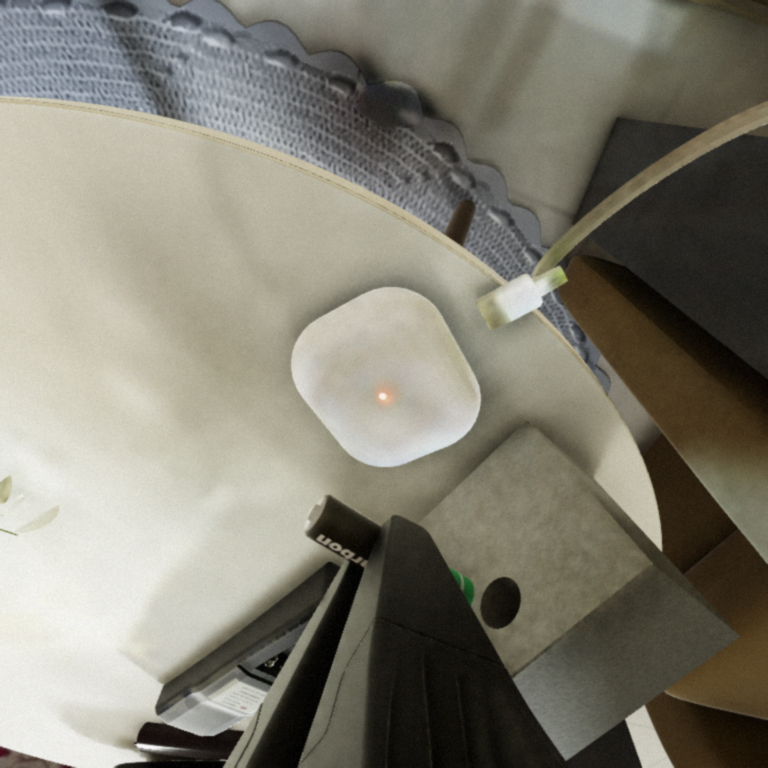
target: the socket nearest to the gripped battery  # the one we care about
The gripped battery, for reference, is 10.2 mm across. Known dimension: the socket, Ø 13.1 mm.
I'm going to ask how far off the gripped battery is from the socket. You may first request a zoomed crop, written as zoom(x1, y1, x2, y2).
zoom(270, 430, 550, 710)
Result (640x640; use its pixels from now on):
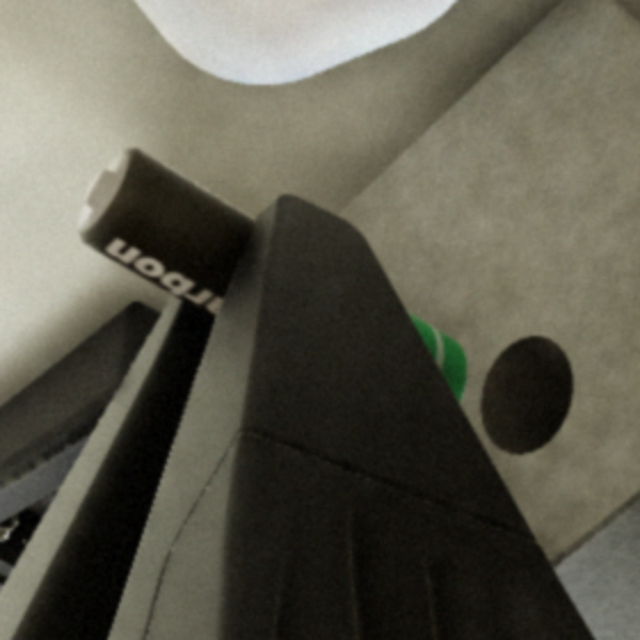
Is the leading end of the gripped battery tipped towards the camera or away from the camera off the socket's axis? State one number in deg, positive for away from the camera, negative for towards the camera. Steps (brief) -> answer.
Leading end at (438, 387)
30 mm back along its center line: (213, 255)
If it were straight, that would be at (229, 259)
The difference has a component of 17.9 px away from the camera
At about 5.01 px/mm, that's 17.9 / 5.01 = 3.6 mm
Its tail end leans asin(3.6 / 30) = 7° that way, so its leading end points towards the camera
=> -7
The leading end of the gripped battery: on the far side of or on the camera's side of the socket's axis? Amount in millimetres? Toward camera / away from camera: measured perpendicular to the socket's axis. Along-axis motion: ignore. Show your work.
Leading end at (438, 387), socket at (525, 393)
Gap along the axis ≈ 12.5 mm
Pushed straight in, it lands at (514, 434)
Its miss has a component of 7.0 px towards the camera
Scale that way ≈ 6.95 px/mm
Offset = 7.0 / 6.95 = 1.0 mm
=> camera's side, 1.0 mm
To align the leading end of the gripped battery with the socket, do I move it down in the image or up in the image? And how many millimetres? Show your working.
Leading end at (438, 387), socket at (525, 393)
Gap along the axis ≈ 12.5 mm
Pushed straight in, it lands at (514, 434)
Its miss has a component of 41.2 px down in the image
Scale that way ≈ 9.32 px/mm
Offset = 41.2 / 9.32 = 4.4 mm
=> up, 4.4 mm
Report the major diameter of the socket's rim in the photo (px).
121 px
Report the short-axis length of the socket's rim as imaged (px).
88 px
